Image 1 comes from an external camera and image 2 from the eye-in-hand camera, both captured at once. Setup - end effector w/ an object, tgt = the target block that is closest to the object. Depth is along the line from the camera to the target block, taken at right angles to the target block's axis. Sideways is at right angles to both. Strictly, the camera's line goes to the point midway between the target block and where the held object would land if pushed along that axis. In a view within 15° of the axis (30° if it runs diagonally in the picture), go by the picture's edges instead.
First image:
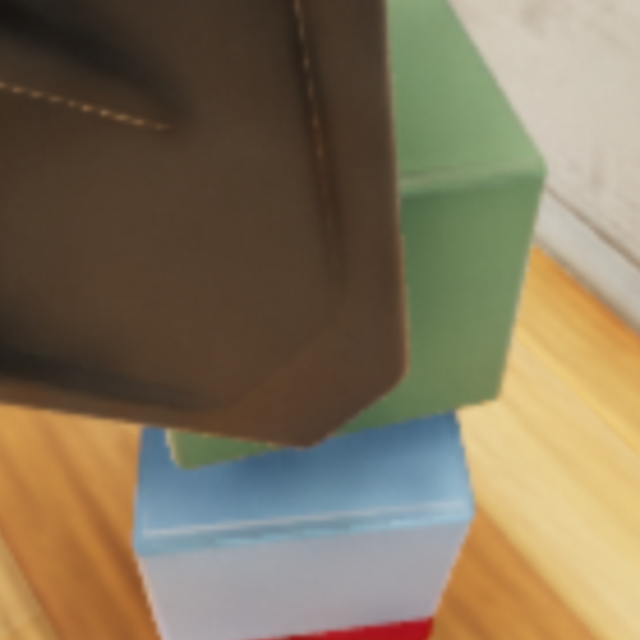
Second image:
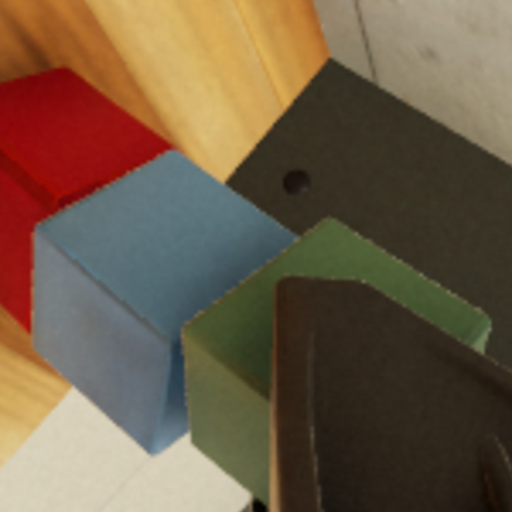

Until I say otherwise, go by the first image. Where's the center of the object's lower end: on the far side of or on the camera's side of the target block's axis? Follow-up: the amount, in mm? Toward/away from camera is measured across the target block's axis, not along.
far side, 6.3 mm
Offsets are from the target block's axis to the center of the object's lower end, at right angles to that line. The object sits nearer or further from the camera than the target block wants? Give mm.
Further, 6.3 mm.
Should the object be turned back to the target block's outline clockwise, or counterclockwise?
clockwise
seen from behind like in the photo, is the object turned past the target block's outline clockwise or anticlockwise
anticlockwise
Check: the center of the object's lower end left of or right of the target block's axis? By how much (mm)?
right, 1.1 mm
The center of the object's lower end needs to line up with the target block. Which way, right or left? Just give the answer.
left
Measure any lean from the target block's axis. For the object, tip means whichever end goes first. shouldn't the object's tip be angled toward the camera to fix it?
no
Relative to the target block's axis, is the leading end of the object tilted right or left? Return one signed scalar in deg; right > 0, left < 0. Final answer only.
+4
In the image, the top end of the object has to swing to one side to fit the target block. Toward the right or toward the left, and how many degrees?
Toward the right, 4°
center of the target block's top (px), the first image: (301, 378)
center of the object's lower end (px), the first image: (315, 313)
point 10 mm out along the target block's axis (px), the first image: (303, 318)
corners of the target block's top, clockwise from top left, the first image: (150, 263), (429, 252), (480, 515), (126, 550)
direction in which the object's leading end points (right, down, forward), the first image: [-0.06, 0.74, 0.67]
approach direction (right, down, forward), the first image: [-0.12, 0.68, 0.72]
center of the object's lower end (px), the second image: (256, 331)
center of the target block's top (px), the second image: (232, 356)
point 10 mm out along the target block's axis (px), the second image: (283, 395)
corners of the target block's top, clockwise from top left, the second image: (173, 344), (313, 243), (279, 364), (153, 462)
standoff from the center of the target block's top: 1.9 mm
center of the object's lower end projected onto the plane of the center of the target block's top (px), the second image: (246, 324)
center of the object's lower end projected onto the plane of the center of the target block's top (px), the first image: (315, 323)
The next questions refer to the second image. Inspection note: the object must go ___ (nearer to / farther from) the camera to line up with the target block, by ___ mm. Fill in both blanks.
Farther from, 4.0 mm
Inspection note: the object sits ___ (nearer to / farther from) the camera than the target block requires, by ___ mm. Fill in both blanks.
Nearer to, 4.0 mm
